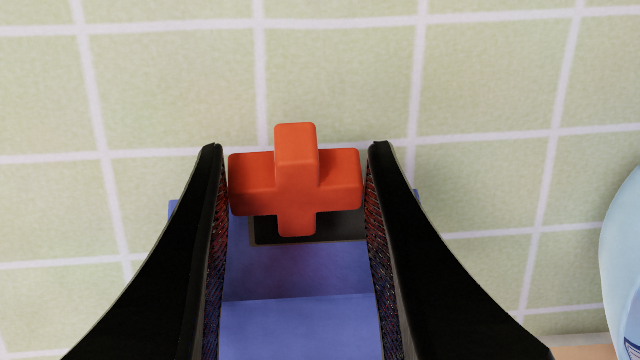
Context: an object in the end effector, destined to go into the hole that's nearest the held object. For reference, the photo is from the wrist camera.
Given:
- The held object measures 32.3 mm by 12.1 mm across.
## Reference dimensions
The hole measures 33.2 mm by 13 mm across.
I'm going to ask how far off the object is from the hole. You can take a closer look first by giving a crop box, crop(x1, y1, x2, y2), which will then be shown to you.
crop(170, 50, 450, 330)
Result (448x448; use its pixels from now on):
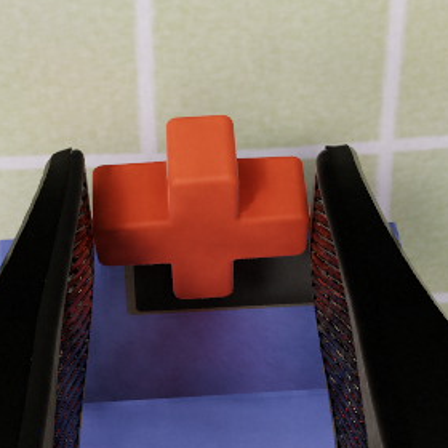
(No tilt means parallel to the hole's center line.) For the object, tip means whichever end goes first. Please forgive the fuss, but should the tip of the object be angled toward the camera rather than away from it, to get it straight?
Yes
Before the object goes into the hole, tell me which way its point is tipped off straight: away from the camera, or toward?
Away
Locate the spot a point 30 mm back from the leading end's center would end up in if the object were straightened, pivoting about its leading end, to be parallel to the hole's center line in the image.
(206, 138)
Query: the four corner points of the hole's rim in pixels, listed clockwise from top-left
(132, 250), (325, 241), (338, 301), (135, 312)
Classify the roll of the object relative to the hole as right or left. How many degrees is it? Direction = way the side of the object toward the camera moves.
Left, 1.4 degrees
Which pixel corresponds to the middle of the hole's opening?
(234, 275)
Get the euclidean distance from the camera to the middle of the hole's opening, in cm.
18.7 cm
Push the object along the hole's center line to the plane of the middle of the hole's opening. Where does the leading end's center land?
(201, 274)
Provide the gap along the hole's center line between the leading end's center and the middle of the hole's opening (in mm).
1.4 mm
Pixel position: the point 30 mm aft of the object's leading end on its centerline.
(201, 159)
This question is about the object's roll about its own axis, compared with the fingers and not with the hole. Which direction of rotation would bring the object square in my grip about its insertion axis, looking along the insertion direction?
Clockwise
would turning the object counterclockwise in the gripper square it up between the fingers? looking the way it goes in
no
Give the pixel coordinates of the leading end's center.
(201, 268)
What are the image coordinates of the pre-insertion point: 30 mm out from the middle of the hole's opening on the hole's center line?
(243, 146)
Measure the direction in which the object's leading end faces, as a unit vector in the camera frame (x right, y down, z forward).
[-0.03, 0.57, 0.82]
